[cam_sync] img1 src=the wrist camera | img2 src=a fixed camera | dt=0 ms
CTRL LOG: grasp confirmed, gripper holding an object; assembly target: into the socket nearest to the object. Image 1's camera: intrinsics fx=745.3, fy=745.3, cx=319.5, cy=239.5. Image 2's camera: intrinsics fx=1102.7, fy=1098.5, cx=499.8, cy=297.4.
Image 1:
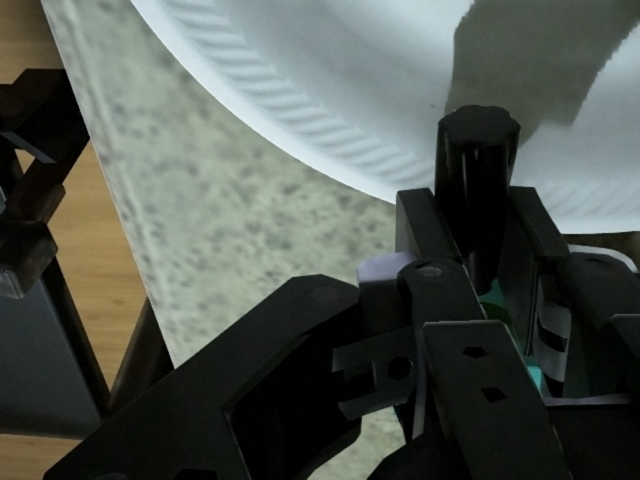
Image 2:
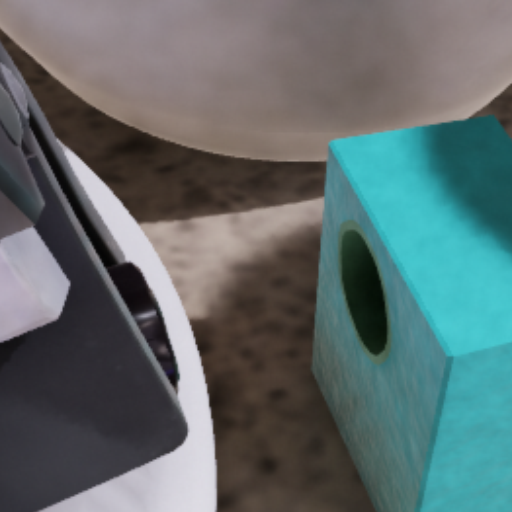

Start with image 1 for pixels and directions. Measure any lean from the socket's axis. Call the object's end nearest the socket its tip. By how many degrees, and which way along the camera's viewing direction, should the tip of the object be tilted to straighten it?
4.9° away from the camera
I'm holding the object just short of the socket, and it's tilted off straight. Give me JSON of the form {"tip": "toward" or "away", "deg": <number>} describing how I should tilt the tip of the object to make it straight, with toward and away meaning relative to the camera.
{"tip": "away", "deg": 4.9}
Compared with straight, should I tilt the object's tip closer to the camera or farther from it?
Farther from the camera.
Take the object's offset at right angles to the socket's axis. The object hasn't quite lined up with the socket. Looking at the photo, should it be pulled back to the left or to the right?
It should be pulled back to the right.
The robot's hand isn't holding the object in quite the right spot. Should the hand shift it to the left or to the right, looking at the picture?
It should shift it to the right.
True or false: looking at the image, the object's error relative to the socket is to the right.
False
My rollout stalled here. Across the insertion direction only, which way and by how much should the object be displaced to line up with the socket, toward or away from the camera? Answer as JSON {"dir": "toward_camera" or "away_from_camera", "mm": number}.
{"dir": "away_from_camera", "mm": 11.6}
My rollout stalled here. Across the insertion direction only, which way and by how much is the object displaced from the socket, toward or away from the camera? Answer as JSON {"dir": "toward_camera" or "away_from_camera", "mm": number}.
{"dir": "toward_camera", "mm": 11.6}
